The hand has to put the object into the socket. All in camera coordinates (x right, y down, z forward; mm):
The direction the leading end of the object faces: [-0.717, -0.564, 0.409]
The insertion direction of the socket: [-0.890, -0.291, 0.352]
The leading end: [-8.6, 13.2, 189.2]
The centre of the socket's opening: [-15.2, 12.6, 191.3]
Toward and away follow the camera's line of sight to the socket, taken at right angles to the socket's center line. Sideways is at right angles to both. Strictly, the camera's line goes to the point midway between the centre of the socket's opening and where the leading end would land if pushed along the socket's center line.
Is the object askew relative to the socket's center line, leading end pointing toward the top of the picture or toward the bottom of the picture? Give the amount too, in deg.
19 degrees up
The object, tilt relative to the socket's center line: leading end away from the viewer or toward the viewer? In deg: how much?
3 degrees away
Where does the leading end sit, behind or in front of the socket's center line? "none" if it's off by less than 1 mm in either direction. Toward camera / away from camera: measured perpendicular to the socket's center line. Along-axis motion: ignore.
none
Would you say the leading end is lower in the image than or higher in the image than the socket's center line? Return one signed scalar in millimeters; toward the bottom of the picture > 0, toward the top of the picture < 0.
-1.5
